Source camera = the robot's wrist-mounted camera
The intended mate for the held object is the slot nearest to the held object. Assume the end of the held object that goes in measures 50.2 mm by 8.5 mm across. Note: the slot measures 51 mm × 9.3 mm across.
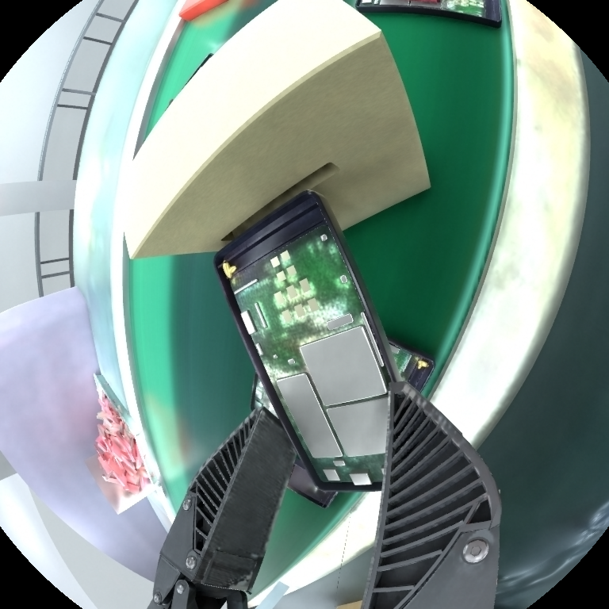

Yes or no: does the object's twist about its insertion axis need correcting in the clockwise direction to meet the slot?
No
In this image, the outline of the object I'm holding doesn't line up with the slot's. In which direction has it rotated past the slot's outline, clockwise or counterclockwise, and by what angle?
Clockwise, 2°.
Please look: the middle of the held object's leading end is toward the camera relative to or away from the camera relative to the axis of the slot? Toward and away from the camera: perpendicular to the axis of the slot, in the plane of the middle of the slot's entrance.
away
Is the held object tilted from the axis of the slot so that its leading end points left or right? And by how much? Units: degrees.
left, 1°
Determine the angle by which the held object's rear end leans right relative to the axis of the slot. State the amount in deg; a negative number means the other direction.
+1
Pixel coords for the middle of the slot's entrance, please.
(274, 206)
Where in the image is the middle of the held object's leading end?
(260, 224)
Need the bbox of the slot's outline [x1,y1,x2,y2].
[219, 161, 342, 240]
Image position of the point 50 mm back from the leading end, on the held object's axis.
(316, 357)
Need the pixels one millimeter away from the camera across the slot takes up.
1.1
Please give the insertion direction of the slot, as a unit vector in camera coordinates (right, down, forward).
[-0.38, -0.92, 0.01]
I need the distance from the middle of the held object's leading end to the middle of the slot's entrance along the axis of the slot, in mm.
3 mm
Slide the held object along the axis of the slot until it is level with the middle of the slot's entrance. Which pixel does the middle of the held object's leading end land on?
(257, 217)
